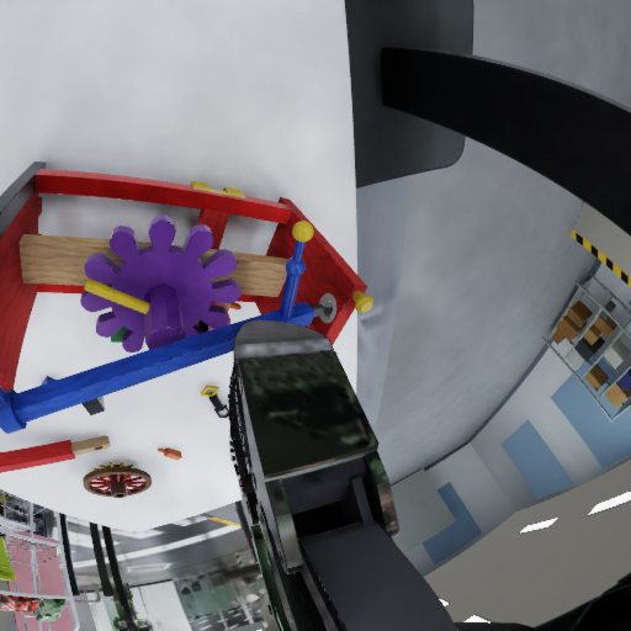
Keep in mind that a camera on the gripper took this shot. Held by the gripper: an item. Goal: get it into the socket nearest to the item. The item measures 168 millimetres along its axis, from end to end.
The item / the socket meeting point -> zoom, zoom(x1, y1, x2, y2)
zoom(230, 230, 360, 360)
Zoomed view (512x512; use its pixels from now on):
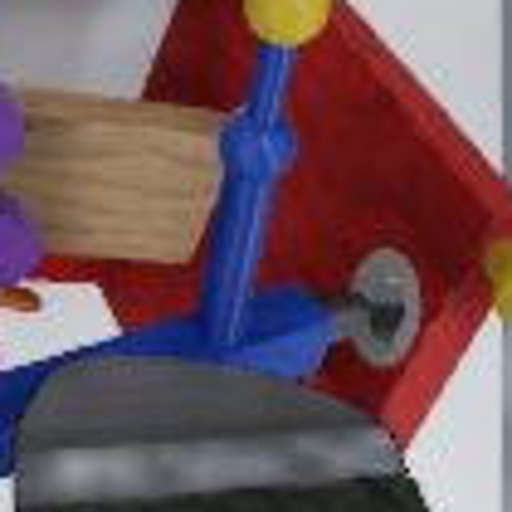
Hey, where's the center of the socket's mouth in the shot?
(384, 308)
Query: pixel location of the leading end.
(361, 307)
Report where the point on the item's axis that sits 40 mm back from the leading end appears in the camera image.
(75, 401)
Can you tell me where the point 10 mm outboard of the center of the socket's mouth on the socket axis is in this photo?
(319, 304)
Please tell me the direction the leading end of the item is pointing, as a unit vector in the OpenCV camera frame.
[0.78, -0.26, 0.57]
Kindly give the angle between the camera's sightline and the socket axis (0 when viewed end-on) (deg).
53 degrees
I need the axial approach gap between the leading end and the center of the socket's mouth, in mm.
3.9 mm
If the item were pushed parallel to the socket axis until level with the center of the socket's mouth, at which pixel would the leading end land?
(386, 308)
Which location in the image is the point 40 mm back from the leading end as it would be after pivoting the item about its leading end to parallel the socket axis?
(61, 292)
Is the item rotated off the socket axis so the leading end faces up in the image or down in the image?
Up
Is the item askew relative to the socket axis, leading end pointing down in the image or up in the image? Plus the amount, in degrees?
Up, 17 degrees
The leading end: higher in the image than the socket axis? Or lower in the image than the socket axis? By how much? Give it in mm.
Lower, 0.1 mm
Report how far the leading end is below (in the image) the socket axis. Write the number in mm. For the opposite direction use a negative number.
+0.1
